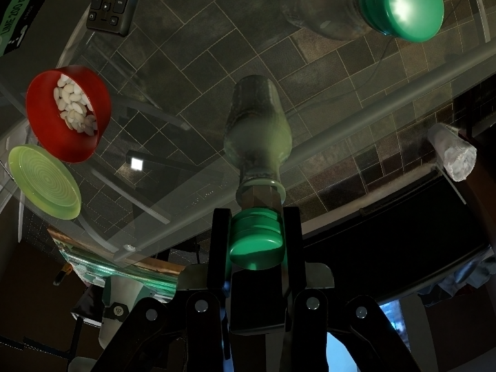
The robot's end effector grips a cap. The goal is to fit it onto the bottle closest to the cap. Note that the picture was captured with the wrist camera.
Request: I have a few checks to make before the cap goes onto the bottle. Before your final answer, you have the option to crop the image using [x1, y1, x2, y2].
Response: [210, 170, 310, 270]
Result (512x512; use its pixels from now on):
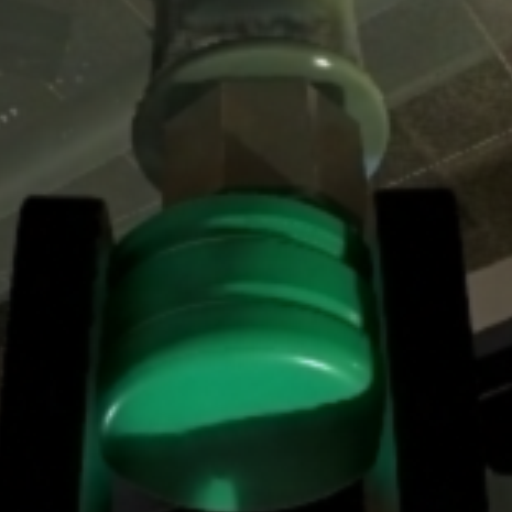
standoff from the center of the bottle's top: 4.1 mm
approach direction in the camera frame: [0.00, -0.69, 0.72]

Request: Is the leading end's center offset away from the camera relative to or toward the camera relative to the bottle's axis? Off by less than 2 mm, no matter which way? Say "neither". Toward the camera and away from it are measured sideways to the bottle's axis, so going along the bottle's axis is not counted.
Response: neither
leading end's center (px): x=240, y=291

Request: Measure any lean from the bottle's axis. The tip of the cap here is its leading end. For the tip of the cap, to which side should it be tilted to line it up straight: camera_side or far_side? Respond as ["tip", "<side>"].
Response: ["tip", "camera_side"]

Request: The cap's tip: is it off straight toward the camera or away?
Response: Away, by 5°.
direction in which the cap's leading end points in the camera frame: [0.01, -0.62, 0.78]
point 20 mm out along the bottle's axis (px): x=273, y=442
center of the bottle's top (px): x=265, y=254
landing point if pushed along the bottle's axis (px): x=239, y=257

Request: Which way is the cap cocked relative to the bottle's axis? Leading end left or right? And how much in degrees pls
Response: 0°
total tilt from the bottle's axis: 5°
